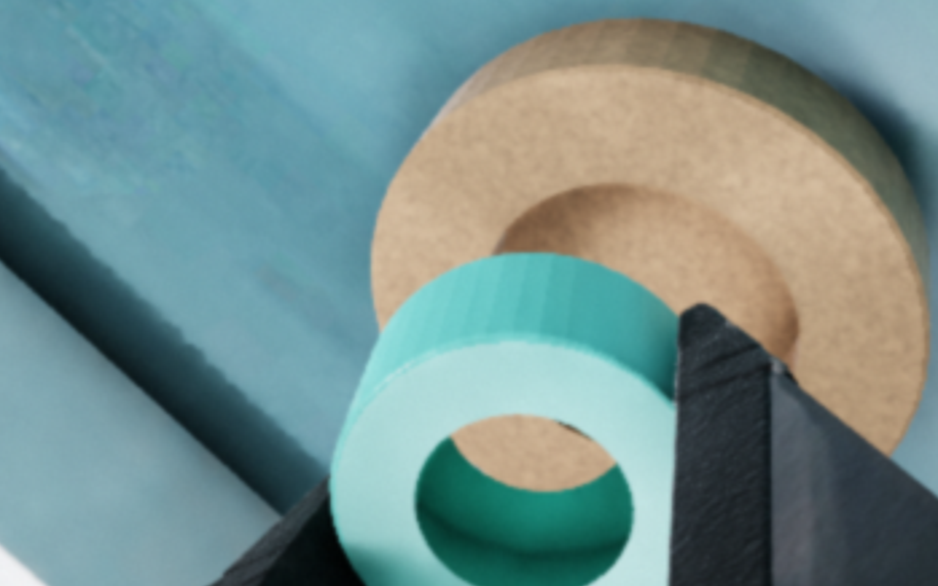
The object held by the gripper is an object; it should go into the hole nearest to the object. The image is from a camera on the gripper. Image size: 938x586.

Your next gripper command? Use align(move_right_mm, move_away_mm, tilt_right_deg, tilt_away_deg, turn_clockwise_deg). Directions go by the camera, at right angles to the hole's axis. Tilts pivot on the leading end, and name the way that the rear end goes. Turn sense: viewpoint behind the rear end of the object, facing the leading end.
align(8.1, 6.1, -8, 8, 0)
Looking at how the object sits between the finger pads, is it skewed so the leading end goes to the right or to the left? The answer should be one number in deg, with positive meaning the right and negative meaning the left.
0
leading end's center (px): (539, 408)
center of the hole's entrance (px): (636, 325)
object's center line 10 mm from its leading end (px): (531, 458)
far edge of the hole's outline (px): (591, 440)
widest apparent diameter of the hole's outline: 326 px
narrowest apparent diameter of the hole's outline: 261 px
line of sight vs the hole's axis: 38°
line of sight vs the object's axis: 34°
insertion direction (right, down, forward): [0.24, -0.40, 0.89]
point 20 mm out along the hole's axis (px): (605, 415)
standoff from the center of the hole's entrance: 30 mm
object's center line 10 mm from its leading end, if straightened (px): (517, 463)
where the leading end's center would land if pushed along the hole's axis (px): (595, 272)
